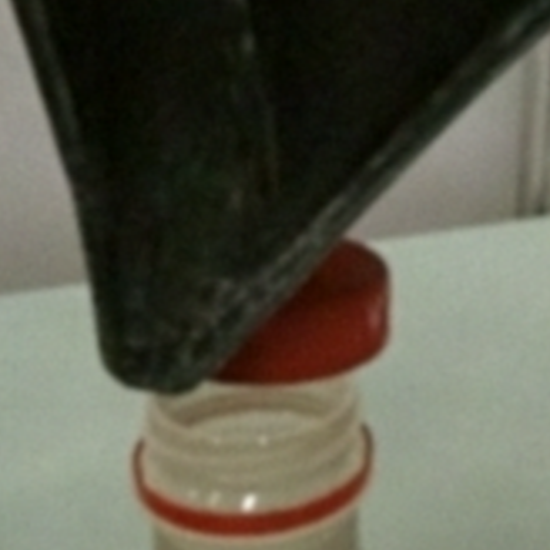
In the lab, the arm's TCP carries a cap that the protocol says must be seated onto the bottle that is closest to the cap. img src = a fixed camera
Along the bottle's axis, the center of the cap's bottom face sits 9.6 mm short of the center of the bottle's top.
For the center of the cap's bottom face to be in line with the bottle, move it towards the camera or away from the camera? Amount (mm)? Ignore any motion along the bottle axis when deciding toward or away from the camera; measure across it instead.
towards, 1 mm

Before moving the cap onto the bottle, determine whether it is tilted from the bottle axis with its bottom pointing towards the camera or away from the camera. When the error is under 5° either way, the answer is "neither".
neither

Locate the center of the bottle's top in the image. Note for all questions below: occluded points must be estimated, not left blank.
(254, 387)

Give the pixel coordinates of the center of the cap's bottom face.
(269, 330)

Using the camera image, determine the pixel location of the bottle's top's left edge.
(145, 392)

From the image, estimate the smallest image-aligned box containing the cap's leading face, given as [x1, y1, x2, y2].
[142, 286, 390, 387]

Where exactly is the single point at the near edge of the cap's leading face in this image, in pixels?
(271, 387)

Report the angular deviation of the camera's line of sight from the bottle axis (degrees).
63°

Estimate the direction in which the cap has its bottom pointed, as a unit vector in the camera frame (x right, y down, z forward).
[-0.05, 0.95, 0.32]

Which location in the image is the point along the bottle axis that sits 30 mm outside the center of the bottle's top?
(249, 212)

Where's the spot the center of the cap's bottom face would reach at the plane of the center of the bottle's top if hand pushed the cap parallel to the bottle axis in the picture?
(270, 382)

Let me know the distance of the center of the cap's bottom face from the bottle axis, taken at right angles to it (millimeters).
3 mm
